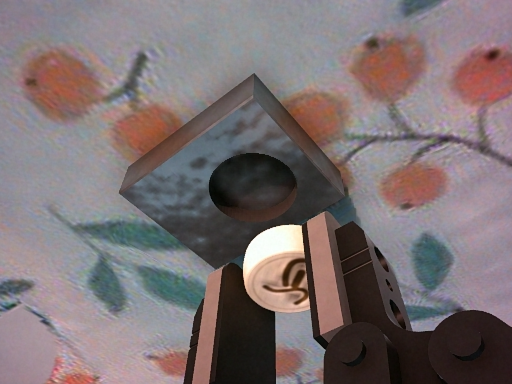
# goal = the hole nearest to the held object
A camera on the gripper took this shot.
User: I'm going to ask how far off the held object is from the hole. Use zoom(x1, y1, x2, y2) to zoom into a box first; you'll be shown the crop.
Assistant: zoom(100, 50, 360, 310)
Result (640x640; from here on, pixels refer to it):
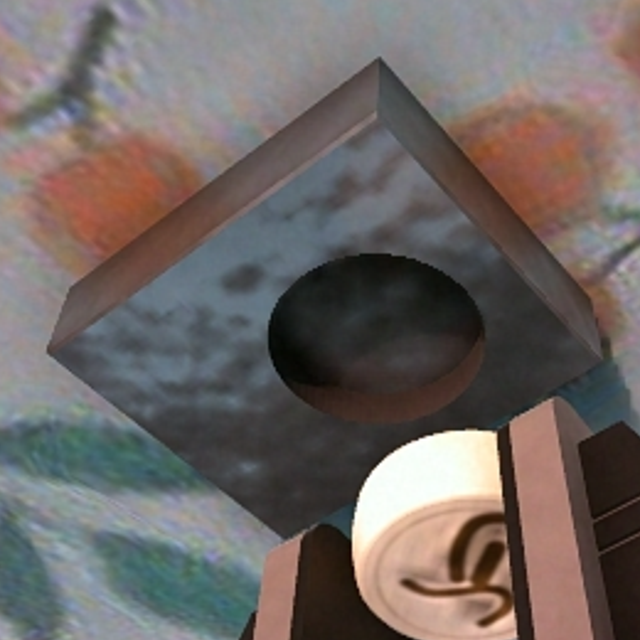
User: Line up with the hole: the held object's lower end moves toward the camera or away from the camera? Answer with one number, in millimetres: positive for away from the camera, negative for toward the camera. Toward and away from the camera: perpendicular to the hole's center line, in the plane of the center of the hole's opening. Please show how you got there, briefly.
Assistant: Leading end at (465, 509), hole at (376, 343)
Gap along the axis ≈ 24.9 mm
Pushed straight in, it lands at (458, 367)
Its miss has a component of 23.9 px away from the camera
Scale that way ≈ 6.03 px/mm
Offset = 23.9 / 6.03 = 4.0 mm
=> -4.0
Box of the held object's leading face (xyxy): [356, 426, 574, 583]
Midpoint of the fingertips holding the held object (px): (463, 569)
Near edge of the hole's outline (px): (373, 253)
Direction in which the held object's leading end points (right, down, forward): [0.00, -0.60, 0.80]
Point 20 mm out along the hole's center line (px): (372, 454)
